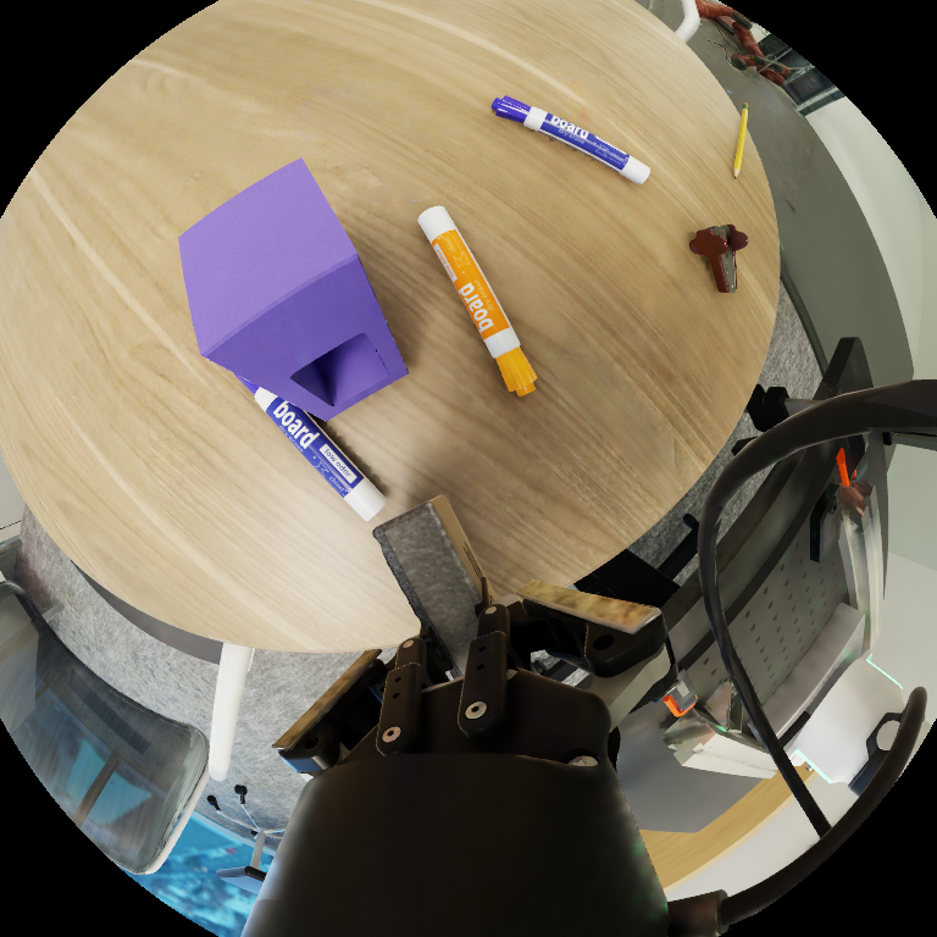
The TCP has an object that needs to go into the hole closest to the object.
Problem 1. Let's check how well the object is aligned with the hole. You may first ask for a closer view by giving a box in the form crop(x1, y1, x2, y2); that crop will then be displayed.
crop(110, 200, 630, 720)
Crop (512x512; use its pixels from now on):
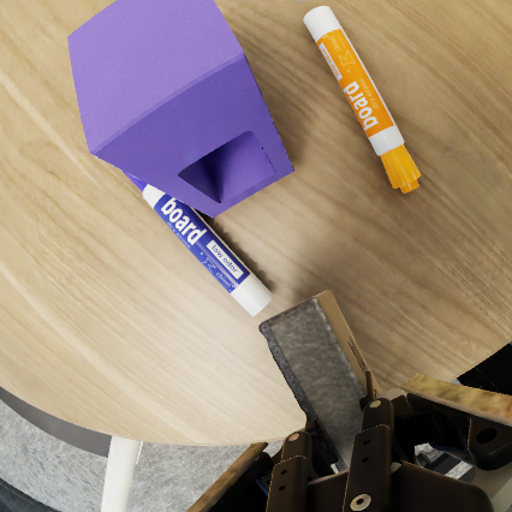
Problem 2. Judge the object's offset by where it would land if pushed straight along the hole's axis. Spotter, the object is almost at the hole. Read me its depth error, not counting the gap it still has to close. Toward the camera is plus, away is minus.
-34.6 mm
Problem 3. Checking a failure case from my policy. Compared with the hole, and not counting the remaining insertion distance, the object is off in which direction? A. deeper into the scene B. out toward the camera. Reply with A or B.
A
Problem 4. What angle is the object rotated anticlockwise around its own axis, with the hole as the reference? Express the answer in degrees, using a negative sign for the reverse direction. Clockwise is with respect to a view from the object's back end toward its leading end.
5.3
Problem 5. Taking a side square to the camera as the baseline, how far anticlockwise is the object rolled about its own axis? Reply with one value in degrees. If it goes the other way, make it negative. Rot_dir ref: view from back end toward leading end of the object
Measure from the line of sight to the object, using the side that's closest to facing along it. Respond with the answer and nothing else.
13.5
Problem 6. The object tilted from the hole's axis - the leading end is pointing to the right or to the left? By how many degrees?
2.7 deg right
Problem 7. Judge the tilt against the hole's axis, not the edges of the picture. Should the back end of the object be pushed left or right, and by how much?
Right, 2.7°
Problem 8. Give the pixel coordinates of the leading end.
[297, 304]
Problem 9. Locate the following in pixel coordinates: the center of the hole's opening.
[233, 172]
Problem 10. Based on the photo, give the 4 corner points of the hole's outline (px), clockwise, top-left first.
[174, 174], [251, 128], [277, 172], [220, 205]
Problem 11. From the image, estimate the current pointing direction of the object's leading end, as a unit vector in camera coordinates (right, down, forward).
[-0.44, -0.90, 0.03]
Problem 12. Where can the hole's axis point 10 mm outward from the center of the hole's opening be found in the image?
[242, 191]
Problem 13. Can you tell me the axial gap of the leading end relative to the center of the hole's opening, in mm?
61.4
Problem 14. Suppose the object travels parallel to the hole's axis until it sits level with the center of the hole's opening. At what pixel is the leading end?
[241, 198]
